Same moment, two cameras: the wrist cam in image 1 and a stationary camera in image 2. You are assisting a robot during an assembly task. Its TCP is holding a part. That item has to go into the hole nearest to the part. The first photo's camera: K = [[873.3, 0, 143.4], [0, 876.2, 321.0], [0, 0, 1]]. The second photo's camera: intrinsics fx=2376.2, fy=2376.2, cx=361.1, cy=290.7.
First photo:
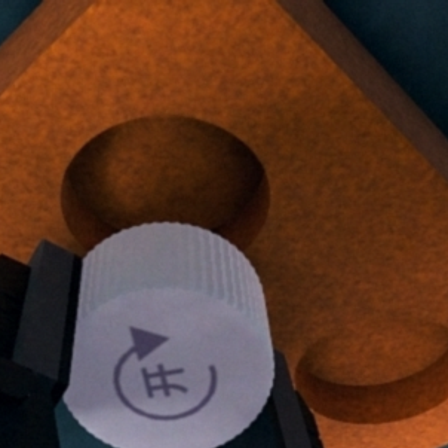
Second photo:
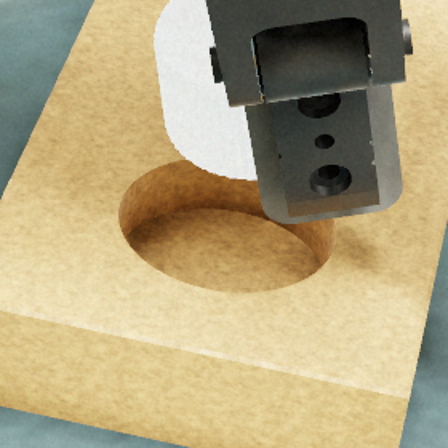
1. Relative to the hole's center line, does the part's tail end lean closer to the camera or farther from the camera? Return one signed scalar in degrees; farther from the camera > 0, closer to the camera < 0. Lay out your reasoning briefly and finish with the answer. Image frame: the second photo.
If it were straight, the part would be seen about 55° from end-on
It's seen about 47° from end-on
Its tail end leans 55 - 47 = 8° closer to the camera, so its leading end points farther from the camera
Answer: -8
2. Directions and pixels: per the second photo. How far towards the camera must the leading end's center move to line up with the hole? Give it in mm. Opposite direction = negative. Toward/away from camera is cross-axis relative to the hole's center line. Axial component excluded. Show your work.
The second photo: leading end at (263, 112), hole at (227, 222)
The first photo: leading end at (164, 309), hole at (165, 204)
Let g be the gap along the axis, d the offset away from the second photo's camera, and s the offset to the right in the second photo
s ≈ 3.0 mm
In the second photo it looks 18.4 mm out along the axis: 0.8 g + 0.61 d = 18.4
In the first photo it looks 0.1 mm across the axis (right is positive): 0.77 d - 0.63 s = 0.1
Solving: g = 21.0 mm, d = 2.6 mm
Answer: 2.6
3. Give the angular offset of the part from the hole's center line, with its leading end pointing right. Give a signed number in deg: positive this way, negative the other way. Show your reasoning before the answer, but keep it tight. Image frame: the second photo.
Leading end at (263, 112)
10 mm back along its center line: (258, 65)
If it were straight, that would be at (271, 60)
The difference has a component of 12.2 px left
At about 6.33 px/mm, that's 12.2 / 6.33 = 1.9 mm
Its tail end leans asin(1.9 / 10) = 11° that way, so its leading end points right
Answer: 11
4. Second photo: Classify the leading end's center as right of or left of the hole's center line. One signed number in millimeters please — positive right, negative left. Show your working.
Leading end at (263, 112), hole at (227, 222)
Gap along the axis ≈ 21.2 mm
Pushed straight in, it lands at (247, 216)
Its miss has a component of 18.4 px right
Scale that way ≈ 6.03 px/mm
Offset = 18.4 / 6.03 = 3.1 mm
Answer: 3.1
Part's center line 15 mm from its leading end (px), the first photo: (165, 365)
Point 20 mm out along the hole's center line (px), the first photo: (164, 286)
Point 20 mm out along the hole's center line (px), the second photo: (242, 124)
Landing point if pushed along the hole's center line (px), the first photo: (165, 221)
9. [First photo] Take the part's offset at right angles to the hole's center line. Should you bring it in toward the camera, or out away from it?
In toward the camera
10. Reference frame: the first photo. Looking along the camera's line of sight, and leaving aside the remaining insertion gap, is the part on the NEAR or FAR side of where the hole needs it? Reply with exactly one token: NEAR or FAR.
FAR
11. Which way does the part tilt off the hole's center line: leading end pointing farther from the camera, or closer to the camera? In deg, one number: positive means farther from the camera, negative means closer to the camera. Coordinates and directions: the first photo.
14
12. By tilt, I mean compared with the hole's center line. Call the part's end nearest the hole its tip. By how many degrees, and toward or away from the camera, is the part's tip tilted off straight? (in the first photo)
14 degrees, away from the camera.
